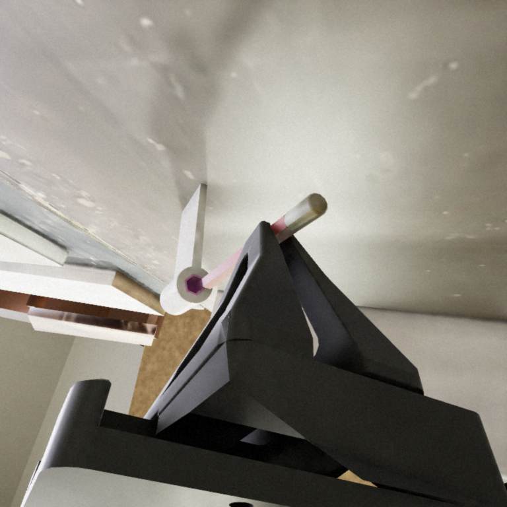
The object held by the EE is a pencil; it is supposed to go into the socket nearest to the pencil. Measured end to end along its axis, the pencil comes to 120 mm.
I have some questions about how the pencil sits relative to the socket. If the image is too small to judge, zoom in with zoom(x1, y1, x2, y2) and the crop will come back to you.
zoom(140, 230, 240, 330)
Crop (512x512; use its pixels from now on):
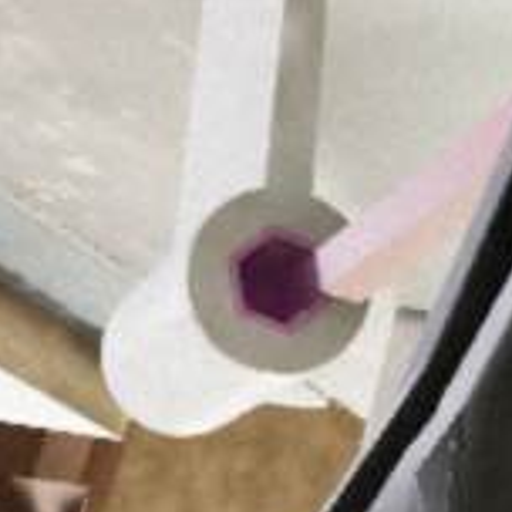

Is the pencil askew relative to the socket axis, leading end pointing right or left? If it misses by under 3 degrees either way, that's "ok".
ok

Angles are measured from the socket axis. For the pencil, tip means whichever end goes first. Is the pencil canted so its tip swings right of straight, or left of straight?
Left

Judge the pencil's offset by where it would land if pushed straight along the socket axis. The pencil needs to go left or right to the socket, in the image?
Left

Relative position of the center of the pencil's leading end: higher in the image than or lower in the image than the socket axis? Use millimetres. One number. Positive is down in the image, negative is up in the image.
1

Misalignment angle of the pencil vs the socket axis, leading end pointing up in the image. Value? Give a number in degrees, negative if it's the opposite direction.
-2

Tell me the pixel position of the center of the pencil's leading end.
(323, 286)

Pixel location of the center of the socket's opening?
(280, 279)

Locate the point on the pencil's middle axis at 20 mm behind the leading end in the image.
(382, 243)

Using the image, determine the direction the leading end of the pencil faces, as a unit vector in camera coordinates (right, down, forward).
[-0.41, 0.29, 0.87]

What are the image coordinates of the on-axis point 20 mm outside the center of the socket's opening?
(329, 242)

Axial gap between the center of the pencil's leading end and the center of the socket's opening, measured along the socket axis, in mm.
1 mm

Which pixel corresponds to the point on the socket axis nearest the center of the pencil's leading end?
(282, 278)

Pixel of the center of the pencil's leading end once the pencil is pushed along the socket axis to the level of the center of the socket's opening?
(320, 287)

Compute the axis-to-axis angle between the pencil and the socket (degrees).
3 degrees
